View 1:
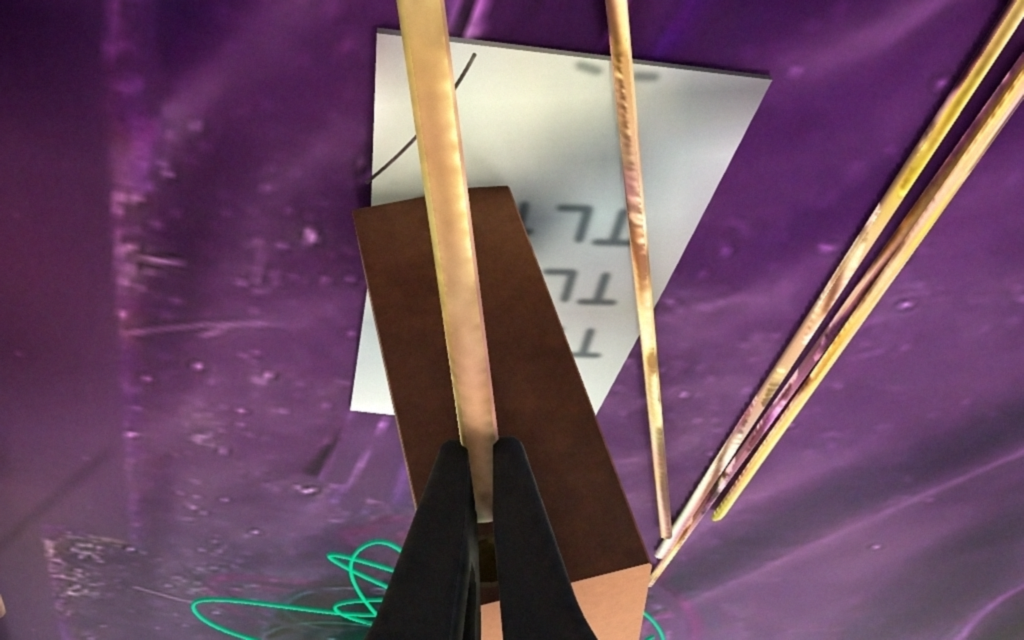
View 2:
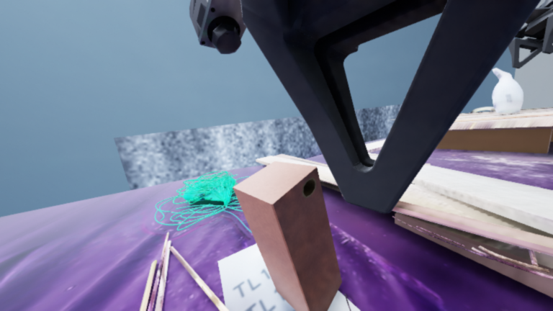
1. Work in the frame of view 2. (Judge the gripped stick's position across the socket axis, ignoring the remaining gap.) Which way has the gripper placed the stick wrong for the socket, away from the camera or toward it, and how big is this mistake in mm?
Toward the camera, 1 mm.
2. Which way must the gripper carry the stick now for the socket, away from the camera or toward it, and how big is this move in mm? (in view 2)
Away from the camera, 1 mm.
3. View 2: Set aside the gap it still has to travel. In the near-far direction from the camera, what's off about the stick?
It's too near the camera.
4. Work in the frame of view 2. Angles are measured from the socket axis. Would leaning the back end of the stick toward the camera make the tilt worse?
No
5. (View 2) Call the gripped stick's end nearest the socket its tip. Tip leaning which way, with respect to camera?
Toward the camera.
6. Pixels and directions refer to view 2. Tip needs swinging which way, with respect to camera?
Away from the camera.
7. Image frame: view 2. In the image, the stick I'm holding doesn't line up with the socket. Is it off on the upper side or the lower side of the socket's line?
upper
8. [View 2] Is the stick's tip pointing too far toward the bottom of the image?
No
